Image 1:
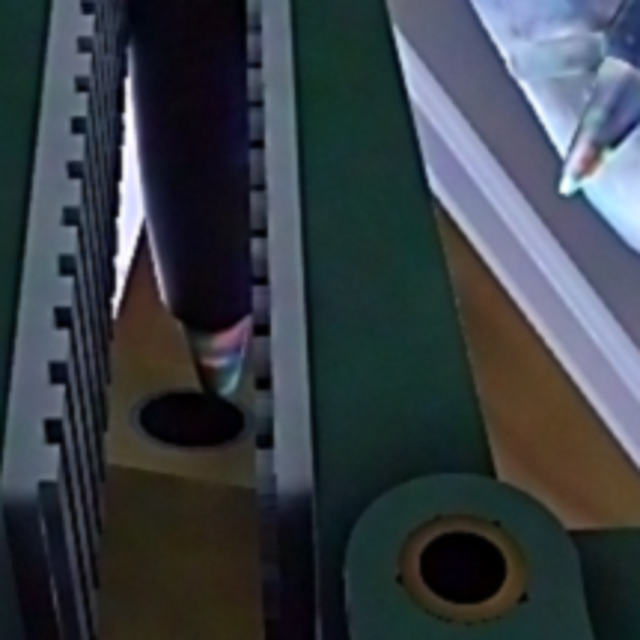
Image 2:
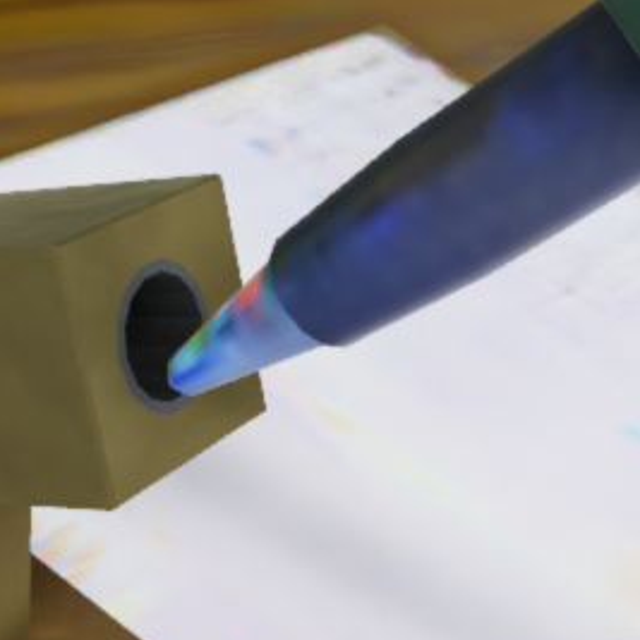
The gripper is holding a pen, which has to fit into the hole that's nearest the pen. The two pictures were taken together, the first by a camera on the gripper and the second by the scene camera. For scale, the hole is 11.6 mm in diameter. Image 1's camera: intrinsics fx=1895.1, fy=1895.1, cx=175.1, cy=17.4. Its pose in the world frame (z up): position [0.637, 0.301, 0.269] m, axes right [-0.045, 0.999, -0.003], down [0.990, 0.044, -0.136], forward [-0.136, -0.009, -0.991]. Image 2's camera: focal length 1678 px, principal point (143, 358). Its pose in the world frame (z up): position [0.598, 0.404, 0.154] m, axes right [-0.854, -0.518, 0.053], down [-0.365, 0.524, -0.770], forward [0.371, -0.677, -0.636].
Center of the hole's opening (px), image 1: (191, 419)
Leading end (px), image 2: (172, 383)
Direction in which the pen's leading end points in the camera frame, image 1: [0.06, 0.72, 0.69]
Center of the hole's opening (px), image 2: (165, 336)
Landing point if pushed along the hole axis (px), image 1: (219, 406)
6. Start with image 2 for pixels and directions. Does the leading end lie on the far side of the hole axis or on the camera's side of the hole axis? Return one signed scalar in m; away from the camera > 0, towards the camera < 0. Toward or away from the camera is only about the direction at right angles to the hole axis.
-0.001
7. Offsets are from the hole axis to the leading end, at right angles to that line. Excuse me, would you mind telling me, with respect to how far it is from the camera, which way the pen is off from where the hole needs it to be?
Too near the camera
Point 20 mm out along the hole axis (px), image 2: (364, 333)
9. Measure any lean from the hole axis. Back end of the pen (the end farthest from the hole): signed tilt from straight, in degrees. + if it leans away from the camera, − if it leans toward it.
-10°
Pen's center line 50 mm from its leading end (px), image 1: (194, 71)
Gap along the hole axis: 0.001 m
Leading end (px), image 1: (219, 394)
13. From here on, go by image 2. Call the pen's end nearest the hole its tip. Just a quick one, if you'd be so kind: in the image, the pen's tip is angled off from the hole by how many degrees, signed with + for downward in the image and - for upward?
+25°
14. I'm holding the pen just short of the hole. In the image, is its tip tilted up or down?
Down
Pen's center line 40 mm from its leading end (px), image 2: (526, 151)
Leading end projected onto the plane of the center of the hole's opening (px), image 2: (159, 383)
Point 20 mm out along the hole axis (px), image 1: (200, 248)
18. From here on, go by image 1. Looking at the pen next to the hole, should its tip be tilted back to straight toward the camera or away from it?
Its tip should be tilted back toward the camera.
